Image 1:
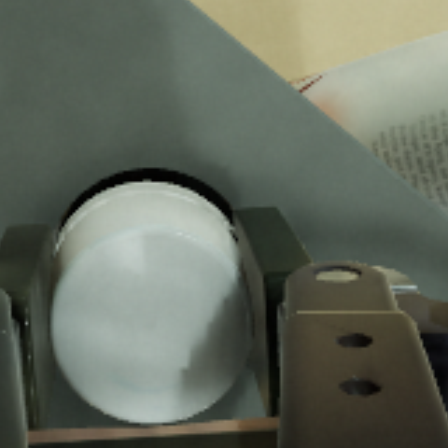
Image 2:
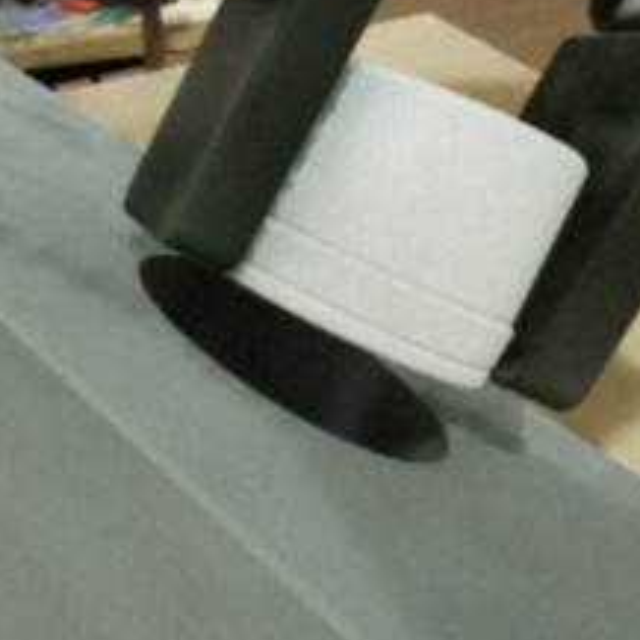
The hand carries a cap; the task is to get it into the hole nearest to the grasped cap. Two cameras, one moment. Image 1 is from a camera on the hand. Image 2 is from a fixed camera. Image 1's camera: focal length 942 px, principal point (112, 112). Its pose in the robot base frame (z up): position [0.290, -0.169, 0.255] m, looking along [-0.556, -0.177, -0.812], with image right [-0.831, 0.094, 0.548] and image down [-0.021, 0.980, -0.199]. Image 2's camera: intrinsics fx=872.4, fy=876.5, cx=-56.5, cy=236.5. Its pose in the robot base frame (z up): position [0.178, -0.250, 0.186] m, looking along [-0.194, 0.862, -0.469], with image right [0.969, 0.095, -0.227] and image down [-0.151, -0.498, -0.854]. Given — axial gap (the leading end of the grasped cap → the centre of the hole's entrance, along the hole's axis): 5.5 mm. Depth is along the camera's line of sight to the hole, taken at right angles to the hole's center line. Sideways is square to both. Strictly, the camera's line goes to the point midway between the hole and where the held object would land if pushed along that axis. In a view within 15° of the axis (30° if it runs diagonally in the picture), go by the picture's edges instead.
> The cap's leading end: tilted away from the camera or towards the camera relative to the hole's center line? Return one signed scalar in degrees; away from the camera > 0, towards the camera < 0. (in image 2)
-7
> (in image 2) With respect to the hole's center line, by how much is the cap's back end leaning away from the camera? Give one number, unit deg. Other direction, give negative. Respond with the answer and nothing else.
7
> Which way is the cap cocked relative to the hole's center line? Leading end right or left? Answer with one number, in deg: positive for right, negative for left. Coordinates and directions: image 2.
5
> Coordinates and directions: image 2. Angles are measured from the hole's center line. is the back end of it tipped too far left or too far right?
left
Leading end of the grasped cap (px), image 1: (147, 278)
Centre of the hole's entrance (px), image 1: (150, 274)
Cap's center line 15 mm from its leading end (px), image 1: (149, 308)
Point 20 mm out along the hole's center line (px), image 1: (150, 294)
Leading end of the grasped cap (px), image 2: (320, 307)
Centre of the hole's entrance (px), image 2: (287, 345)
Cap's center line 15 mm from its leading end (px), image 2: (391, 180)
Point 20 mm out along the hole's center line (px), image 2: (395, 188)
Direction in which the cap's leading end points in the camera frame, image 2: [-0.40, 0.89, 0.22]
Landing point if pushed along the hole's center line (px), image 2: (292, 348)
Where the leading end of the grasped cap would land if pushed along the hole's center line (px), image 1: (147, 273)
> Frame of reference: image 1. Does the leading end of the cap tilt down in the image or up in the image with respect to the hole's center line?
Up
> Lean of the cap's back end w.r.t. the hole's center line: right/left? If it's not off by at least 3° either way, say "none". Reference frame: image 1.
none
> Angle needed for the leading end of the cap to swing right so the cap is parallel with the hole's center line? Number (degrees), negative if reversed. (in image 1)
1
